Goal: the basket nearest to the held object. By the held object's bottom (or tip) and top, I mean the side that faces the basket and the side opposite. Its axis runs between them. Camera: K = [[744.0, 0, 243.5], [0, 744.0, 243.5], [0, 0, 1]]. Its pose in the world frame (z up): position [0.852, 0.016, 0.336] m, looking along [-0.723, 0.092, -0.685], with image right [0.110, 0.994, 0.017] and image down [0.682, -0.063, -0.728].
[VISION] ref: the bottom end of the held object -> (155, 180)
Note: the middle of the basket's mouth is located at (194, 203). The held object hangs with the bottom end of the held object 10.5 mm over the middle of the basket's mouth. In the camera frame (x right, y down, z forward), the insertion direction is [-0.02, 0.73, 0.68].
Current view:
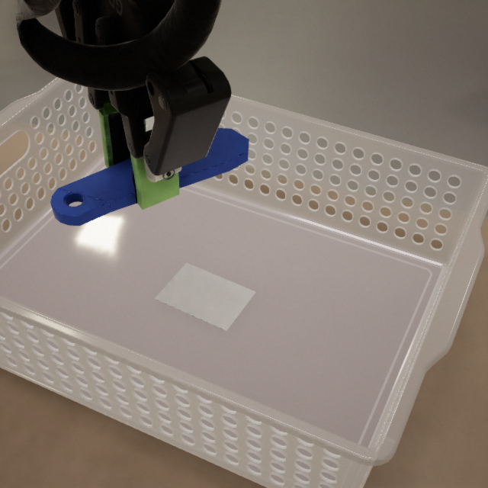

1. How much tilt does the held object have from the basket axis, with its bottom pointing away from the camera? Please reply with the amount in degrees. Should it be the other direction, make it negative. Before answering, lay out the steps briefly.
If it were straight, the held object would be seen about 52° from end-on
It's seen about 47° from end-on
Its top leans 52 - 47 = 5° toward the camera, so its bottom points away from the camera
Answer: 5
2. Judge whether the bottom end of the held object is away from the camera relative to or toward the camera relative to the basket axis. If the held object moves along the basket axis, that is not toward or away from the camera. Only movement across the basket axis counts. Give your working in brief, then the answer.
Bottom at (155, 180), basket at (194, 203)
Gap along the axis ≈ 10.5 mm
Pushed straight in, it lands at (156, 196)
Its miss has a component of 9.1 px away from the camera
Scale that way ≈ 1.18 px/mm
Offset = 9.1 / 1.18 = 7.7 mm
Answer: Away
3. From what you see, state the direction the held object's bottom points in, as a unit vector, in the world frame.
[-0.08, 0.02, -1.00]
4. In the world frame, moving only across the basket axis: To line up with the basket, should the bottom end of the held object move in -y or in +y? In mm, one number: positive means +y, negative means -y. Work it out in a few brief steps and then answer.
Move right ≈ 20.5 mm, along [0.01, 1.00, 0.00]
Move away from the camera ≈ -7.8 mm, along [-1.00, 0.01, 0.00]
y: 20.5 × 1.0 + -7.8 × 0.01 = 20.4 mm
Answer: 20.4
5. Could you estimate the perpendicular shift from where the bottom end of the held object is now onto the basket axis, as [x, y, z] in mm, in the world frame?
[7.9, 20.4, 0.0]
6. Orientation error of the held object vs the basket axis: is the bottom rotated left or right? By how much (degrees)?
1° right
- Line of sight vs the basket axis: 50°
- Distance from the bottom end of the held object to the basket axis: 21.9 mm
